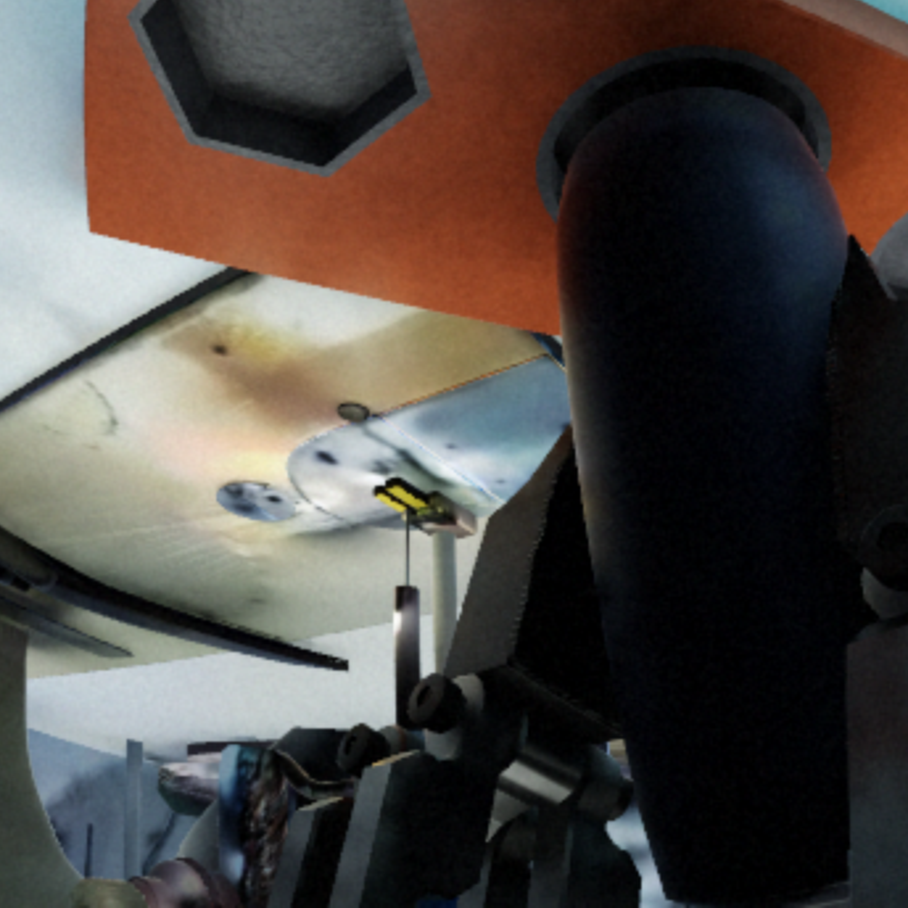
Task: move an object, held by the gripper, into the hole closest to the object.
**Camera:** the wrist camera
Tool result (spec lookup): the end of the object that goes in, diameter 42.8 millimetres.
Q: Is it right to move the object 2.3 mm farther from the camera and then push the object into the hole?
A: No. That move goes the wrong way. Move the object 2.3 mm closer to the camera. Then slide it straight in.
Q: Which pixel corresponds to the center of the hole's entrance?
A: [686, 169]
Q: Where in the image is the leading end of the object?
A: [688, 180]
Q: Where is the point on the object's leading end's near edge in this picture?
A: [671, 83]
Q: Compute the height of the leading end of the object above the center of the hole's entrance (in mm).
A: 0.2
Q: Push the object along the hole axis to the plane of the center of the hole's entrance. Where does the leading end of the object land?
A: [688, 179]
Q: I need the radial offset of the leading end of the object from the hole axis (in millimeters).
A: 2.3
